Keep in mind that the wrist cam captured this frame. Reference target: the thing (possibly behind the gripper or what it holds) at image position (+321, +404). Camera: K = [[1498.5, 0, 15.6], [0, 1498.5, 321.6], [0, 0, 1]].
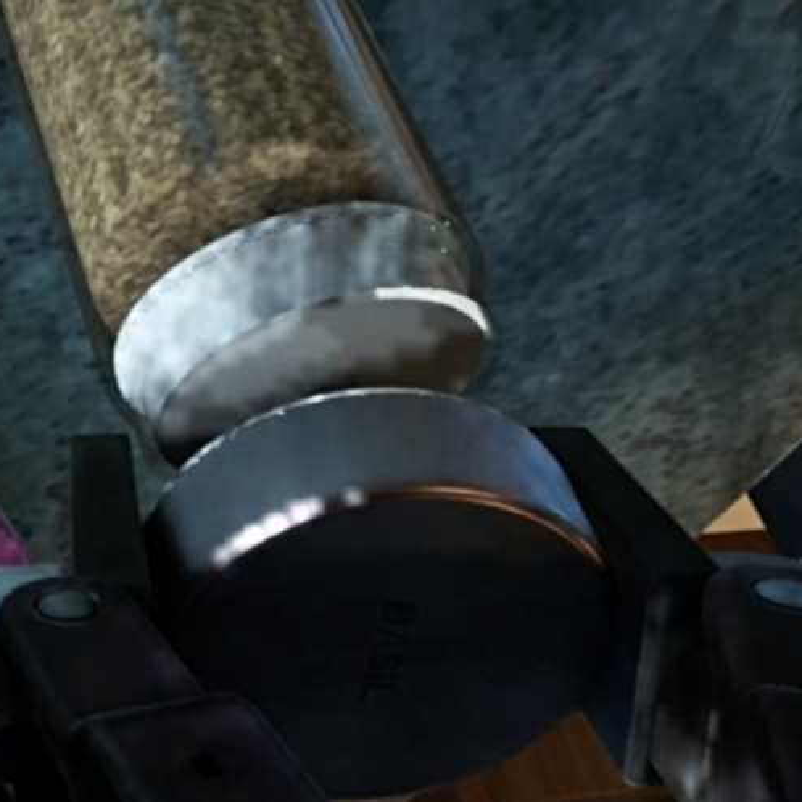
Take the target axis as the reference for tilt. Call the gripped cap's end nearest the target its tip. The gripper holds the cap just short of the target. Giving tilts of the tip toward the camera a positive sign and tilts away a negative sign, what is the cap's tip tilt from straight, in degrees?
-19.4°

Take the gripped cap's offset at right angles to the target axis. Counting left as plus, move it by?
-3 mm

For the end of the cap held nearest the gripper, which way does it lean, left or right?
left

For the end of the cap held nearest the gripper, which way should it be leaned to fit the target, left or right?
right
